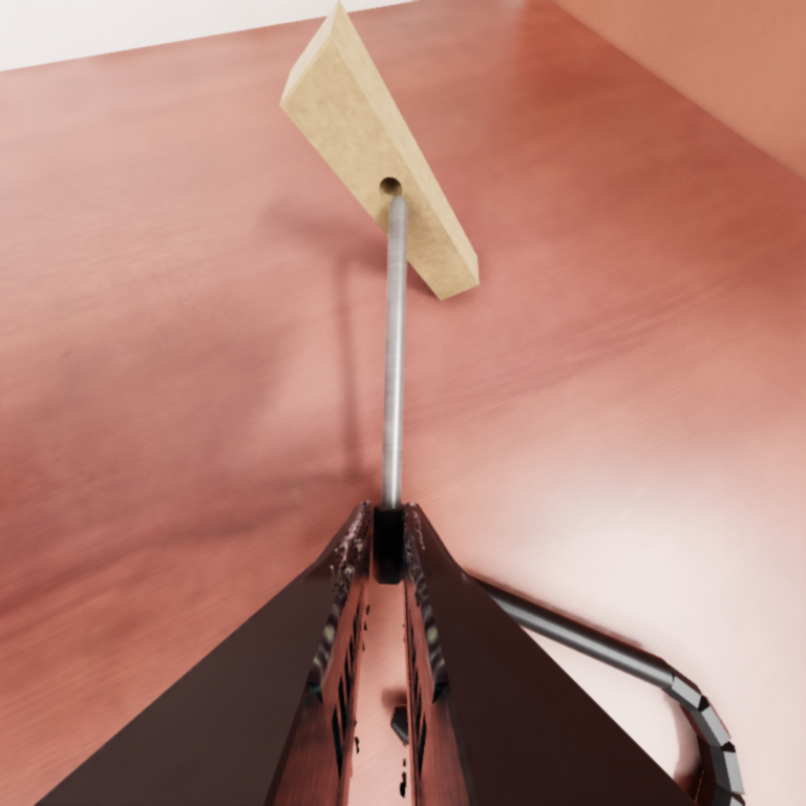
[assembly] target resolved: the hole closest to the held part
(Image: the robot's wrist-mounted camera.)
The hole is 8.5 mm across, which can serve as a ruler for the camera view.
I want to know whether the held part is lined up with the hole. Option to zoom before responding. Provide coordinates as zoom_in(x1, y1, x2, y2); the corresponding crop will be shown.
zoom_in(320, 140, 470, 290)
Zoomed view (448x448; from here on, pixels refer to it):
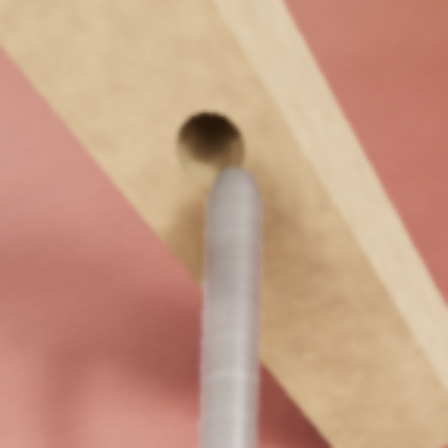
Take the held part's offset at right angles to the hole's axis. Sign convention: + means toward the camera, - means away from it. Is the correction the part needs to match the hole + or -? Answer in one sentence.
The correction is +.
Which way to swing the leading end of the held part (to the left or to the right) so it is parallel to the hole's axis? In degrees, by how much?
Right, 3 deg
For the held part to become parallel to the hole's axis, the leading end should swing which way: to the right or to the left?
Right
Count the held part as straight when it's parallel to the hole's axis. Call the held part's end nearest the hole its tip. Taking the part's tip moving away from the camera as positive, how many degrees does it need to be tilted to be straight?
16°
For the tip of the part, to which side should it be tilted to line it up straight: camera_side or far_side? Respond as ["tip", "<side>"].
["tip", "far_side"]
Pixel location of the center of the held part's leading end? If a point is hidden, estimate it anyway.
x=235, y=182
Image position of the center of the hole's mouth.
x=210, y=150
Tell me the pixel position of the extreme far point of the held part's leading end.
x=233, y=200
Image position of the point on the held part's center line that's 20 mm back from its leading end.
x=231, y=338
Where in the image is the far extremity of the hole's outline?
x=208, y=185
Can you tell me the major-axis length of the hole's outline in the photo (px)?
75 px
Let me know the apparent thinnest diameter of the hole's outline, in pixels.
68 px
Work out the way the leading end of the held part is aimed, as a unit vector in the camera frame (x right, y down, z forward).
[0.02, -1.00, 0.06]
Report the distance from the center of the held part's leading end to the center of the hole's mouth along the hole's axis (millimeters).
3.0 mm
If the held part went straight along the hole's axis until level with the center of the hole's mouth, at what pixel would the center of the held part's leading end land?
x=236, y=165
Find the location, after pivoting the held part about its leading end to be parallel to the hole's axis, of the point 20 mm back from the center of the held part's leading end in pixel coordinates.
x=227, y=302
